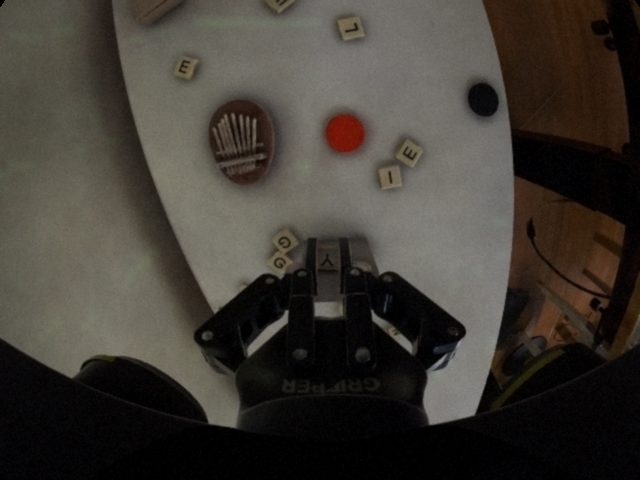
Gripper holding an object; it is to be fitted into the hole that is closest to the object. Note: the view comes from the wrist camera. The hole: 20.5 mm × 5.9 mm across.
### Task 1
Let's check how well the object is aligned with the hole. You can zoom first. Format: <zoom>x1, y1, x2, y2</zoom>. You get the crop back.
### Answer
<zoom>280, 210, 380, 310</zoom>
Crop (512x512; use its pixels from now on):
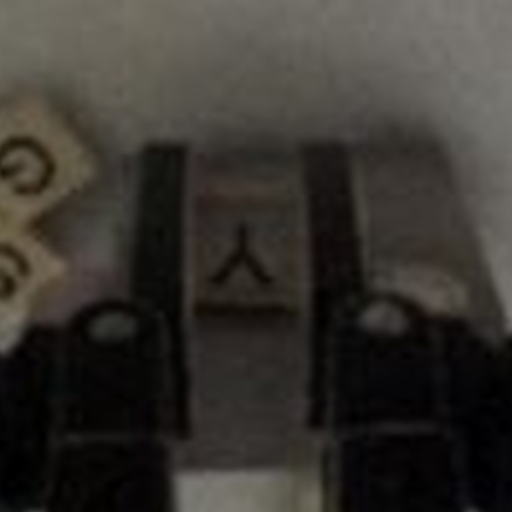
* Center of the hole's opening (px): [221, 304]
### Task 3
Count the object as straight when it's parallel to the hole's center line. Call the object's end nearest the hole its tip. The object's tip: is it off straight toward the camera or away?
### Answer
Away, by 7°.
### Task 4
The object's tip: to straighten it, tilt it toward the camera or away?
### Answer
Toward, by 7°.
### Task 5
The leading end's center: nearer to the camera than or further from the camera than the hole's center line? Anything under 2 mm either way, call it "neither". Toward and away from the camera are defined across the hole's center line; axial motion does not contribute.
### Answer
neither
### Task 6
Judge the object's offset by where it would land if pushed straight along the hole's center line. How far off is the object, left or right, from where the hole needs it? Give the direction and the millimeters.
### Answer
3 mm right
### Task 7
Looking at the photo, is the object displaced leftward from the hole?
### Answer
No
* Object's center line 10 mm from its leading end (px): [241, 243]
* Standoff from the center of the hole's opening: 1 mm
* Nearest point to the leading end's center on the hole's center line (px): [221, 298]
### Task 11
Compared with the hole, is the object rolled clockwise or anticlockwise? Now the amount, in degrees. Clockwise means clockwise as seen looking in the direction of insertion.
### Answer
5 degrees clockwise
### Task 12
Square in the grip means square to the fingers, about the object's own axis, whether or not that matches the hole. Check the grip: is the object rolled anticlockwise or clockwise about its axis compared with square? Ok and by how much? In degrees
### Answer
5 degrees clockwise
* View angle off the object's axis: 53 degrees
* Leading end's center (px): [241, 298]
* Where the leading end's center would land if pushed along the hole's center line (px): [242, 304]
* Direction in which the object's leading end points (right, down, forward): [0.02, 0.85, 0.52]
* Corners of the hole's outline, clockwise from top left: [153, 297], [289, 291], [291, 311], [151, 317]
